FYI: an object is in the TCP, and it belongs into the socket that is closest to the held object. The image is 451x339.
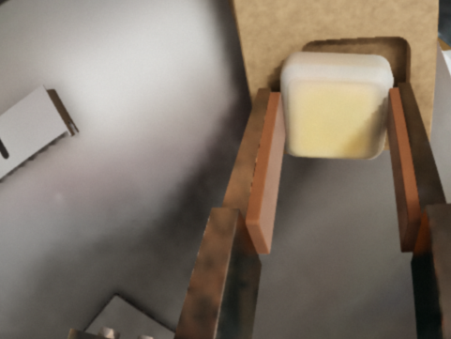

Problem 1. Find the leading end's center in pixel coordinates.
(335, 99)

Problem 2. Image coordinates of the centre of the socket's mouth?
(357, 88)

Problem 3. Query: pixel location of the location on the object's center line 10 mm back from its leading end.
(334, 115)

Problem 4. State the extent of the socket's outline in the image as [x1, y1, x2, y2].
[298, 35, 411, 135]

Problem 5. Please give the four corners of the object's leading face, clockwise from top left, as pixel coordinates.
(283, 49), (391, 54), (379, 143), (285, 138)

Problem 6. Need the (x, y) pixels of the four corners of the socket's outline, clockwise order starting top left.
(298, 41), (411, 35), (407, 130), (308, 135)

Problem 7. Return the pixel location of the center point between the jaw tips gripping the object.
(335, 107)

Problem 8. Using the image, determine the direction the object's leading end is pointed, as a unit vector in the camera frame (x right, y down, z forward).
[0.08, -0.54, 0.84]

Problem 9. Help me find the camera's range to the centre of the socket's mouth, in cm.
12.9 cm

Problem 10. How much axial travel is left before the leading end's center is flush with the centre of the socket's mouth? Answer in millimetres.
1.3 mm

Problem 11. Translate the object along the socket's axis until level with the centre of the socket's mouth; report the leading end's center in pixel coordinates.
(335, 97)

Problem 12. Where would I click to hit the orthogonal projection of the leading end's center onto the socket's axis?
(357, 90)

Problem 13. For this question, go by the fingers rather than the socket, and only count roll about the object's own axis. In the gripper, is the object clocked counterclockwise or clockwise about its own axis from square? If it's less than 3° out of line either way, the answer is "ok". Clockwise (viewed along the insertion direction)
Clockwise

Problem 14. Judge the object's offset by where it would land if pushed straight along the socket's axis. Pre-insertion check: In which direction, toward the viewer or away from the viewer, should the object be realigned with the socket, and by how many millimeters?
Toward the viewer, 3.0 mm

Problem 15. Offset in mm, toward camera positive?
-3.0 mm

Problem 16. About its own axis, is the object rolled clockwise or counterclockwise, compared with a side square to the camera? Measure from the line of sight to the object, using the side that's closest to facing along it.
Clockwise

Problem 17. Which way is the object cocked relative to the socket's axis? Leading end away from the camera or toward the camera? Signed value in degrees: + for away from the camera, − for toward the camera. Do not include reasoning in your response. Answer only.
0.3

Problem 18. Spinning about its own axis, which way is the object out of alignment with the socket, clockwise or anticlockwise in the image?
It's out clockwise.

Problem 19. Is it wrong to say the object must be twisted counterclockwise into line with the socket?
No
